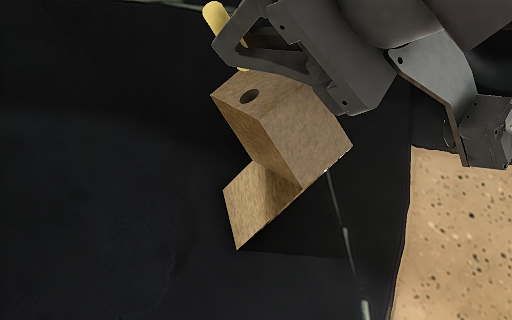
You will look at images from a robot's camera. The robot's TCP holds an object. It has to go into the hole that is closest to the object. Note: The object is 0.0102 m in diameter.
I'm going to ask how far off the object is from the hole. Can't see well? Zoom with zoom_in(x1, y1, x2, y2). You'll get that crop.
zoom_in(200, 20, 320, 140)
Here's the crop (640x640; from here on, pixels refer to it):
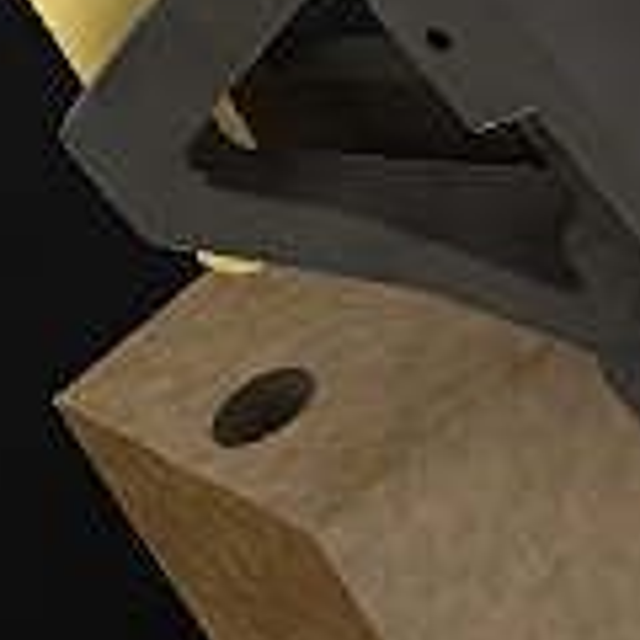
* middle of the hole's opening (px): (262, 406)
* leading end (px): (260, 254)
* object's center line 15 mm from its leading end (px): (180, 127)
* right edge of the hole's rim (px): (314, 373)
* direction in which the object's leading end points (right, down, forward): [0.48, 0.73, 0.49]
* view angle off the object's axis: 63°
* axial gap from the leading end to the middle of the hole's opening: 14.6 mm
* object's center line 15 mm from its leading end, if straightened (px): (180, 129)
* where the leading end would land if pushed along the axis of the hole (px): (336, 374)
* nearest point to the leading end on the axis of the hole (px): (185, 287)

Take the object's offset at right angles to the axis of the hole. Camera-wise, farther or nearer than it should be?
Nearer

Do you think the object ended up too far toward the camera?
Yes

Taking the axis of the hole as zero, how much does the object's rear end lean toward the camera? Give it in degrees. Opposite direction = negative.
-1
